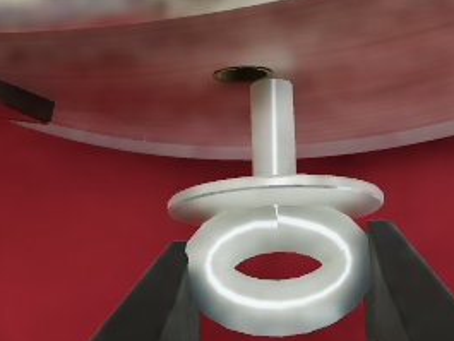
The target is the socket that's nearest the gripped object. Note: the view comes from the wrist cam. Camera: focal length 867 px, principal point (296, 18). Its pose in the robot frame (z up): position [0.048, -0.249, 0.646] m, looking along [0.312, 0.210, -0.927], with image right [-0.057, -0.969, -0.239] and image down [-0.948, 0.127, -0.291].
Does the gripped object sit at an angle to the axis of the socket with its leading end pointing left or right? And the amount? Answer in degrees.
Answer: right, 1°
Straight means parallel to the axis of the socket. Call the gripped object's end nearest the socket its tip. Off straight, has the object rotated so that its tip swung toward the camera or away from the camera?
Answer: Away from the camera
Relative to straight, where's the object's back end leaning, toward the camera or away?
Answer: It's leaning toward the camera.
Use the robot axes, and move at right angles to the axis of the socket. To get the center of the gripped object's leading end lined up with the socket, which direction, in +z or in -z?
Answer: +z
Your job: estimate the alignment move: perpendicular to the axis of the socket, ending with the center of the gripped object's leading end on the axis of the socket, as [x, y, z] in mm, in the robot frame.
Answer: [0.0, 3.0, 3.0]
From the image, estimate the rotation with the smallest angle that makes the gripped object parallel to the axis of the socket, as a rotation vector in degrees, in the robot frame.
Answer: [0, -5, -1]
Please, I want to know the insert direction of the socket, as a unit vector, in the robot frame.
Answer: [1.00, 0.00, 0.00]
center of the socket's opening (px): (242, 76)
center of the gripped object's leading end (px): (271, 85)
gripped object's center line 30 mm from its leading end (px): (280, 322)
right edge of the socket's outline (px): (266, 75)
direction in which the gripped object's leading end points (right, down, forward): [-0.05, -0.92, 0.40]
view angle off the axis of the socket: 76°
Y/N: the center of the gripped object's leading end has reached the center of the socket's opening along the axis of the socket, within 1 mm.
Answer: yes
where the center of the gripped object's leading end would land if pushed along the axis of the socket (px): (270, 78)
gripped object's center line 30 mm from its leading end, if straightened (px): (283, 322)
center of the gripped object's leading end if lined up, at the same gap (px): (243, 83)
